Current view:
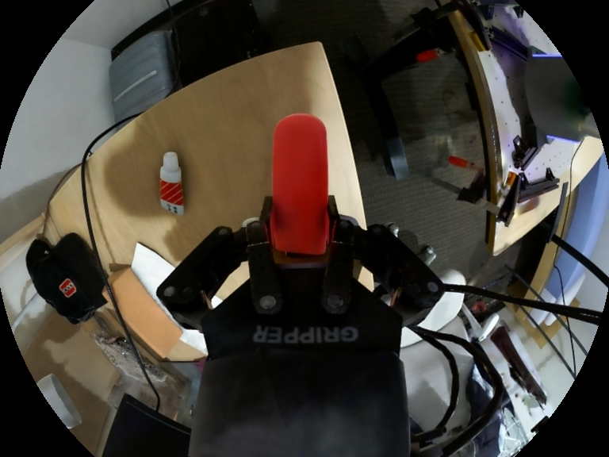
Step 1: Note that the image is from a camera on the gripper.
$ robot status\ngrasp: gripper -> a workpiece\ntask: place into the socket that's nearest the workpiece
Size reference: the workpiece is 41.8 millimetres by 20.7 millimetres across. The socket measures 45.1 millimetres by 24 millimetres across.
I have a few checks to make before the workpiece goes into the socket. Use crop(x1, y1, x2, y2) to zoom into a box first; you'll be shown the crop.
crop(200, 100, 460, 360)
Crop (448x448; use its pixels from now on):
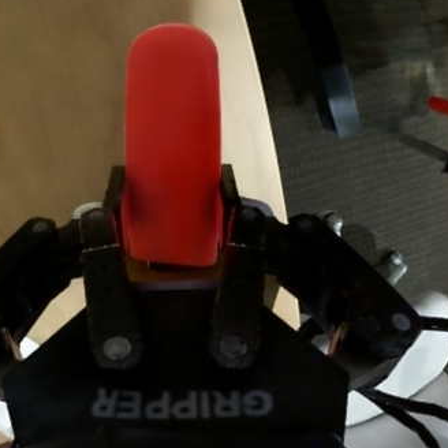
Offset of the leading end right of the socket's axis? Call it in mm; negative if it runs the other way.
-8.7
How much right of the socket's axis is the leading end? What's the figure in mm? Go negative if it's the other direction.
-8.7
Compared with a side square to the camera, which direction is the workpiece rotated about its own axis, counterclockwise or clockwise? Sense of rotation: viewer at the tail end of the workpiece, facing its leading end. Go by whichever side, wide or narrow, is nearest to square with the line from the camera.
clockwise
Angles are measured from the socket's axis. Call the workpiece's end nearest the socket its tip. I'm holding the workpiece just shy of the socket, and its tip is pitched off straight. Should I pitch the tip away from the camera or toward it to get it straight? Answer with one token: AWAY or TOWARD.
AWAY
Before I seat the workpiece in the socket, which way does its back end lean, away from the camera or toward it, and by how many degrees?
Away from the camera, by 4 degrees.
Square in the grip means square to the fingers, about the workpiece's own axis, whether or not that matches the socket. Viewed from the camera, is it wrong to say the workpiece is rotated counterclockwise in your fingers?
Yes
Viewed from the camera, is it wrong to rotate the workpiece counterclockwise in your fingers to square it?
No
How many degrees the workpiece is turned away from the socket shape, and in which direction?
11° clockwise
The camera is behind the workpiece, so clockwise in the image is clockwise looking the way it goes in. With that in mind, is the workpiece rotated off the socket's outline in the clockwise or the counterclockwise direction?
It's rotated off in the clockwise direction.
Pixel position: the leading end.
(174, 249)
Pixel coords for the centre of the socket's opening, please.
(191, 253)
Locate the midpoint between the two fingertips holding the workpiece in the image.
(172, 181)
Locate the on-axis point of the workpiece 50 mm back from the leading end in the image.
(174, 159)
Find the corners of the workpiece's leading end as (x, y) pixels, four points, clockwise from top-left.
(138, 232), (217, 240), (215, 268), (128, 259)
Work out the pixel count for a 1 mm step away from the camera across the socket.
1.4
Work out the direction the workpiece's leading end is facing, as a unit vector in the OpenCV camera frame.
[0.00, 0.80, 0.60]
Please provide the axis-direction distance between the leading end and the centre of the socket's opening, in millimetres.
5.0 mm
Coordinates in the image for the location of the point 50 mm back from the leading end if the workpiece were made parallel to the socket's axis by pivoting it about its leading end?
(173, 162)
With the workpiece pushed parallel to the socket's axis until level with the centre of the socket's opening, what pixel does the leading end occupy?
(174, 256)
